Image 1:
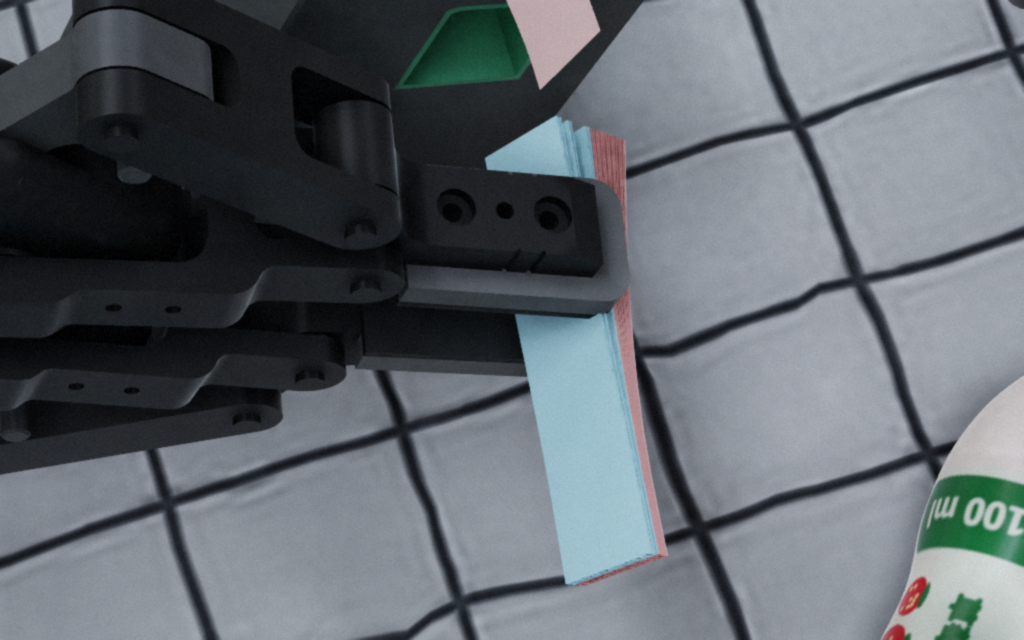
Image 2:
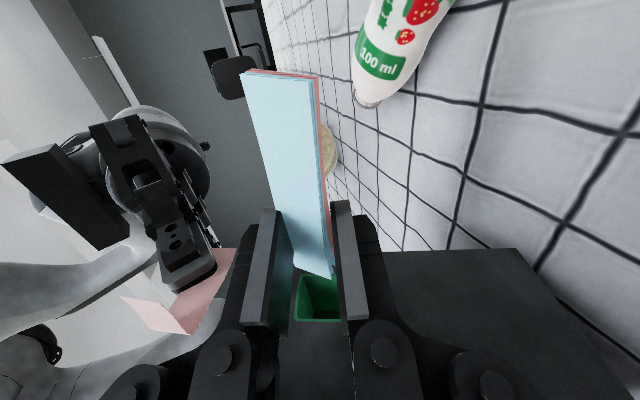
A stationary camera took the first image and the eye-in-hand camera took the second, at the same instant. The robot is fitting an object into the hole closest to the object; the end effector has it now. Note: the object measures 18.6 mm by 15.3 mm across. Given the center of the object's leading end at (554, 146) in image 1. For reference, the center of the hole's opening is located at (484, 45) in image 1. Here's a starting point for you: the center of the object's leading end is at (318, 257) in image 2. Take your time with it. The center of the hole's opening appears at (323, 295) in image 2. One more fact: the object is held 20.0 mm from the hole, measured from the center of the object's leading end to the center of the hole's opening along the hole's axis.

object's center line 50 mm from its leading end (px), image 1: (592, 422)
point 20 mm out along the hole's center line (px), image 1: (516, 148)
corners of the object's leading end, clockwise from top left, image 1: (485, 157), (558, 113), (624, 136), (551, 178)
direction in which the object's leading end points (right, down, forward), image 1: [-0.11, -0.91, 0.41]
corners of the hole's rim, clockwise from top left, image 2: (301, 276), (348, 275), (349, 319), (294, 318)
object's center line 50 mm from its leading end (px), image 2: (299, 172)
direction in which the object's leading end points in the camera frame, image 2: [0.11, 0.67, 0.73]
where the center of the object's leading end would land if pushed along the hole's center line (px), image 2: (324, 282)
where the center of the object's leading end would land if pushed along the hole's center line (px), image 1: (522, 44)

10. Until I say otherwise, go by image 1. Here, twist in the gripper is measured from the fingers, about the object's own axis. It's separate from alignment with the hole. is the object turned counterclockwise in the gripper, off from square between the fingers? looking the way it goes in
no

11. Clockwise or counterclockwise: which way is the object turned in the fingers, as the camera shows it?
clockwise

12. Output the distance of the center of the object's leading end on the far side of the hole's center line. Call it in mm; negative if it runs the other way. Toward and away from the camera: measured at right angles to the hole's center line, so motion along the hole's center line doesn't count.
+3.8

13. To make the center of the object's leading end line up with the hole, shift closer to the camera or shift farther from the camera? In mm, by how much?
closer, 3.8 mm

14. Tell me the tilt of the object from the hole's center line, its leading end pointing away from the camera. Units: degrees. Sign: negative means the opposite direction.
+3

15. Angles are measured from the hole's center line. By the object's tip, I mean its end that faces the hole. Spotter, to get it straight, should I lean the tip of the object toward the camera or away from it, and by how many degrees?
Toward the camera, 3°

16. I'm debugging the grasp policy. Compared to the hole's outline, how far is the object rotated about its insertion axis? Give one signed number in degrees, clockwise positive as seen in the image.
20°

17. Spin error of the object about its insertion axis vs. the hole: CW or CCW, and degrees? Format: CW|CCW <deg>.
CW 20

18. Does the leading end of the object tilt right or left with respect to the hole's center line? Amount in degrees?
right, 9°

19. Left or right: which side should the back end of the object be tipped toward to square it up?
Right

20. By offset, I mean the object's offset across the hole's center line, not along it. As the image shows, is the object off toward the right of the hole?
Yes

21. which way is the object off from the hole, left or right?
right

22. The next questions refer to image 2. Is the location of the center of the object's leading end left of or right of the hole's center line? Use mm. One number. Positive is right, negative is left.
+2.0

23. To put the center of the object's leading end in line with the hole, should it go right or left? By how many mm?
left, 2.0 mm
